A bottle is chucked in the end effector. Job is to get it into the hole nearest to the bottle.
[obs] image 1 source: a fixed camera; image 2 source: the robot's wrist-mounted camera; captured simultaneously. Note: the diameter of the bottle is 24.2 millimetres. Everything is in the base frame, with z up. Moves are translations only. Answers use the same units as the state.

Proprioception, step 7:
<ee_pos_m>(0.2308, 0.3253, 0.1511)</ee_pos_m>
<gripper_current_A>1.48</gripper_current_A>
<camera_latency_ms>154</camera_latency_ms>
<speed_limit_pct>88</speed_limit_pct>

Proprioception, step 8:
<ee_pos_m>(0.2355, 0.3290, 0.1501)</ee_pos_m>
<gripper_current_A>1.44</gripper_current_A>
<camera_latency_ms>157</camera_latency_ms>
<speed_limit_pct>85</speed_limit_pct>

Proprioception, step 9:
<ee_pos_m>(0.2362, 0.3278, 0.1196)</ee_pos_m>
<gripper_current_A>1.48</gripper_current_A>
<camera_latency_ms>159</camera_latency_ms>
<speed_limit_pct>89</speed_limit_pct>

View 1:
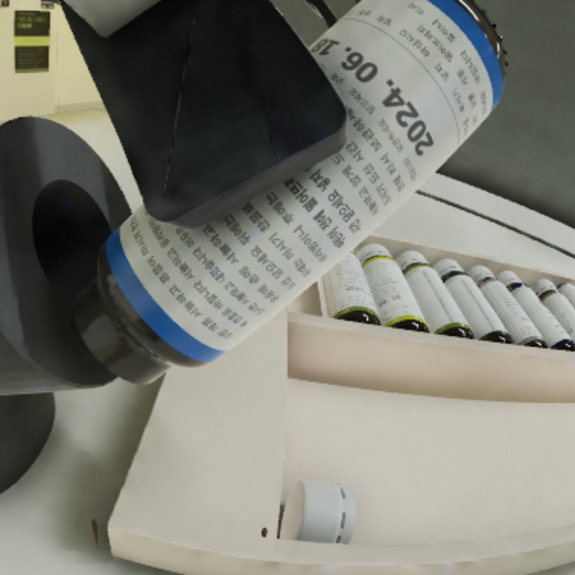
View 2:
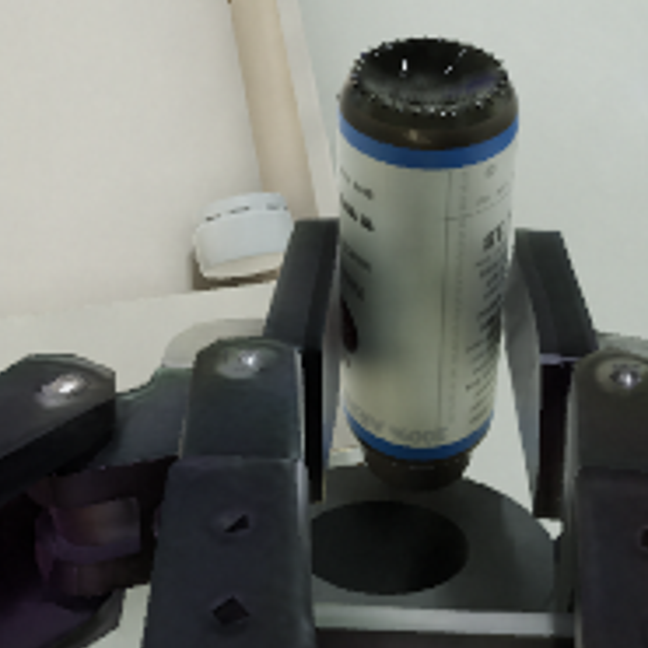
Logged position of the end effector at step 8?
(0.2355, 0.3290, 0.1501)
